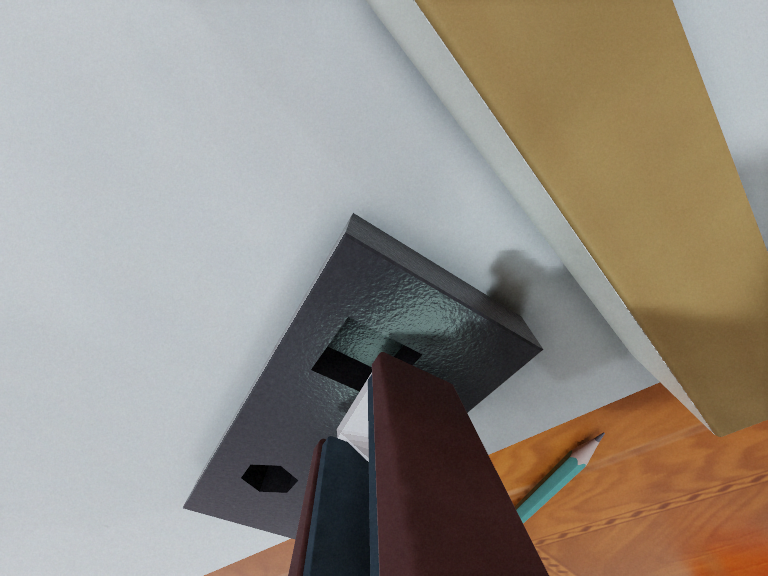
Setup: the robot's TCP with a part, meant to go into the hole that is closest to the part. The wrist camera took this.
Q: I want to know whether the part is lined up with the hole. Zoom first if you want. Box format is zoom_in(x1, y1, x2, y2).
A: zoom_in(260, 230, 540, 510)
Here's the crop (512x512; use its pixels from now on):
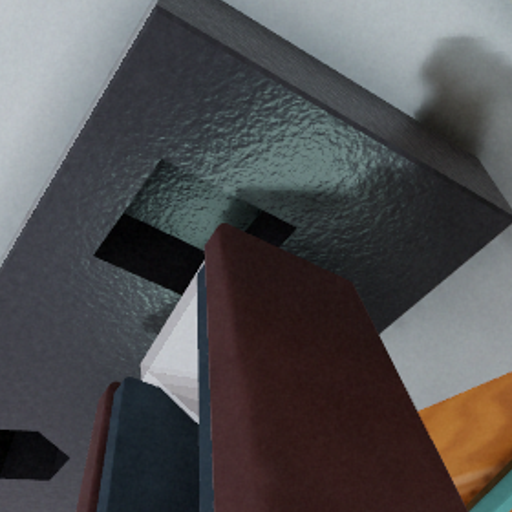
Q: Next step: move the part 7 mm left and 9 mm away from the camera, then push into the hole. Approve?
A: Not yet. That move goes the wrong way. Tilt the part's rear end 13.8° left and 2.6° away from the camera, pivoting on its leading end. Twist it 3.5° clockwise, as seen from its rear end. Shift the part 7 mm left and 9 mm towards the camera. Then push it straight in.
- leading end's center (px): x=238, y=326
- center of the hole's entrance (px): x=192, y=242
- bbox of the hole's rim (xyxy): [92, 158, 297, 311]
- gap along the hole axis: 7 mm
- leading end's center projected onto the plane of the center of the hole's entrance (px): x=238, y=288
